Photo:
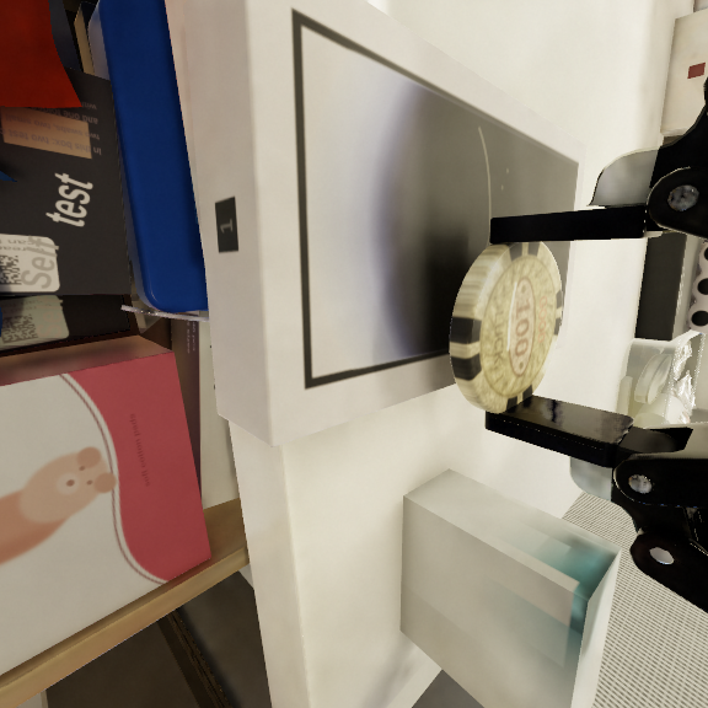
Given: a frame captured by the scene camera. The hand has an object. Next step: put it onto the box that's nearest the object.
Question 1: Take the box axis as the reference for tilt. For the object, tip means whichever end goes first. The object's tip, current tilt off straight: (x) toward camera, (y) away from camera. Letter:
y

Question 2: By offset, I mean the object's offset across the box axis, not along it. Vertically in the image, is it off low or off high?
Low

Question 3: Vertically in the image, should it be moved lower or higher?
Higher

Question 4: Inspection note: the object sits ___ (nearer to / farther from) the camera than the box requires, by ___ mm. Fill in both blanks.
Nearer to, 6.2 mm
